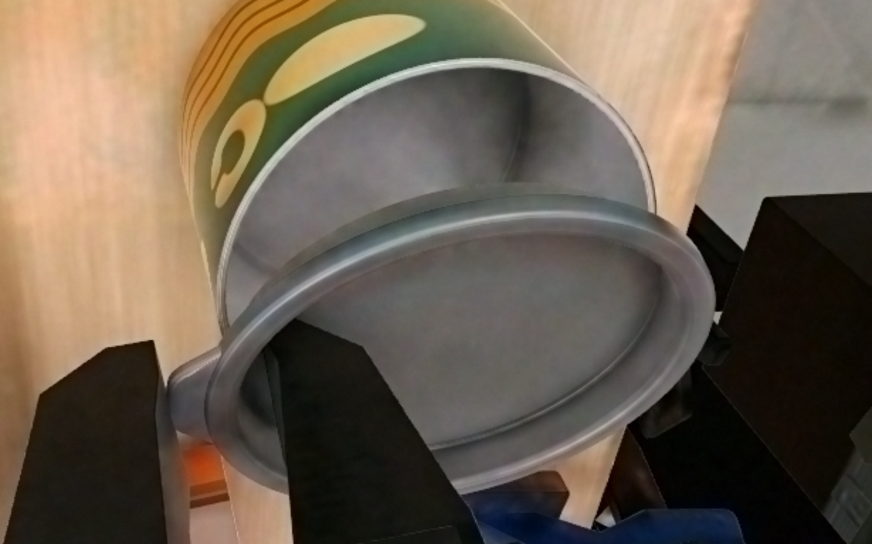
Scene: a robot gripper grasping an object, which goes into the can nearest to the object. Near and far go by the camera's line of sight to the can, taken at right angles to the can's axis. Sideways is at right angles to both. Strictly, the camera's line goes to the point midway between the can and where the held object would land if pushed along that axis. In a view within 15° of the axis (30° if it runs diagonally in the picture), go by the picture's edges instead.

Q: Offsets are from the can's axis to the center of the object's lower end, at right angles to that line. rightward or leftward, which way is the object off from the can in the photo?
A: leftward

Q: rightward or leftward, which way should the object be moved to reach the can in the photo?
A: rightward

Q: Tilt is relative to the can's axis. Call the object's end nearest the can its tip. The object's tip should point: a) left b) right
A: a

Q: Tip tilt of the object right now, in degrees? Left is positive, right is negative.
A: -10°

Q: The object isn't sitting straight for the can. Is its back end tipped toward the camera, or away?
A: Away

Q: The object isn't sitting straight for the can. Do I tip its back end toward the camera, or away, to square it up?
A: Toward
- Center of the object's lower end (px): [445, 333]
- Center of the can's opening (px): [442, 280]
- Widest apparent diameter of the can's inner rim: 443 px
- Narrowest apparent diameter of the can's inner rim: 348 px
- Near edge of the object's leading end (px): [362, 212]
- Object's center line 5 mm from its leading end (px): [454, 363]
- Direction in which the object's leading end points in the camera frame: [-0.19, -0.83, 0.52]
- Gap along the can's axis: 9.9 mm
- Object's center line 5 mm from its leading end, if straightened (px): [457, 354]
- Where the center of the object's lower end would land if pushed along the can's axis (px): [424, 293]
